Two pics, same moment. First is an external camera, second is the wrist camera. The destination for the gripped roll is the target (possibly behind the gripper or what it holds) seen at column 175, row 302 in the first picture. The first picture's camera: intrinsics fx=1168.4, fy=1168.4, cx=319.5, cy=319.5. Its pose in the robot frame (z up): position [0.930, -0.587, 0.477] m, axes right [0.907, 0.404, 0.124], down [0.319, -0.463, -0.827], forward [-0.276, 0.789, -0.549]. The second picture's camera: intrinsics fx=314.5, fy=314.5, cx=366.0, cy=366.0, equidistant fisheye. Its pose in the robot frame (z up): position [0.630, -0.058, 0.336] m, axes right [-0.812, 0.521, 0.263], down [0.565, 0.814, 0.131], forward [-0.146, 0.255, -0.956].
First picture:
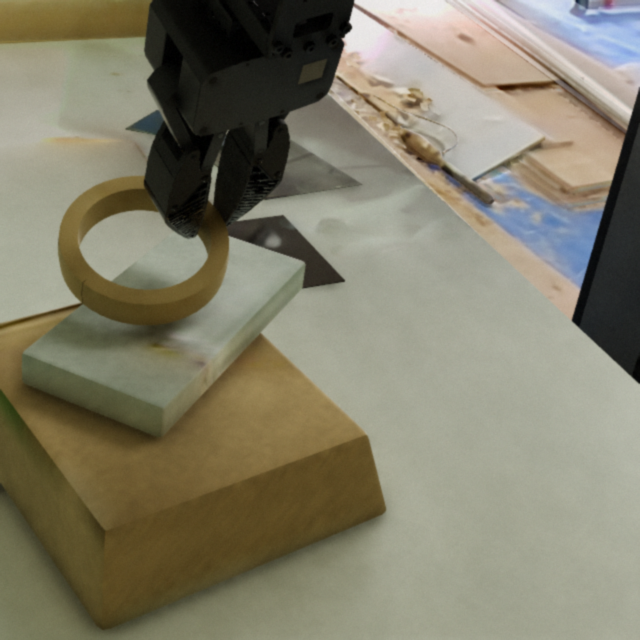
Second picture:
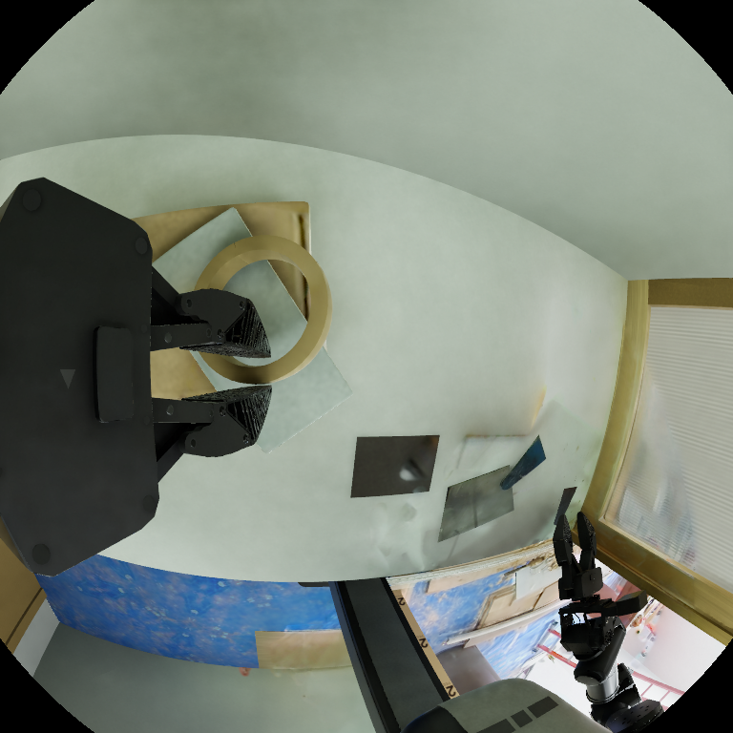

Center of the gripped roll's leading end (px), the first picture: (143,259)
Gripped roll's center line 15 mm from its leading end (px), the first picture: (144,242)
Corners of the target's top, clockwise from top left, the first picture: (20,351), (185,219), (306,260), (163,407)
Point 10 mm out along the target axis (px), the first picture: (176,288)
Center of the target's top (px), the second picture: (243,331)
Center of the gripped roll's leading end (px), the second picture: (263,311)
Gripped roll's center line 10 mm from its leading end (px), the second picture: (258,309)
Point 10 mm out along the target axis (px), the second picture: (241,332)
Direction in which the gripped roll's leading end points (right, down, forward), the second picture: [0.04, 0.01, 1.00]
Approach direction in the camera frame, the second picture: [-0.26, -0.13, 0.96]
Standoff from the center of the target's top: 23.1 mm
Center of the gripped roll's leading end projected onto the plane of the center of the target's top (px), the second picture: (265,313)
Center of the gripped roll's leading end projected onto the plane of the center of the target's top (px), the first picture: (142,292)
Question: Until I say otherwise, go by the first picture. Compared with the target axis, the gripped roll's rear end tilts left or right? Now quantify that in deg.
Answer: 1 deg right
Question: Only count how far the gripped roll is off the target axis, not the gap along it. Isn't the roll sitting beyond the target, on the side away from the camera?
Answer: Yes
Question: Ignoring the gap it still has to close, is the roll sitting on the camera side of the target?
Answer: No
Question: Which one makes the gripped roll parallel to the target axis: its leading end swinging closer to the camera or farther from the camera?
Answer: Closer
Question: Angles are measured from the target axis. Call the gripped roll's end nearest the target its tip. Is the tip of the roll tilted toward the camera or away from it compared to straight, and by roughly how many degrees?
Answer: Away from the camera, 19°
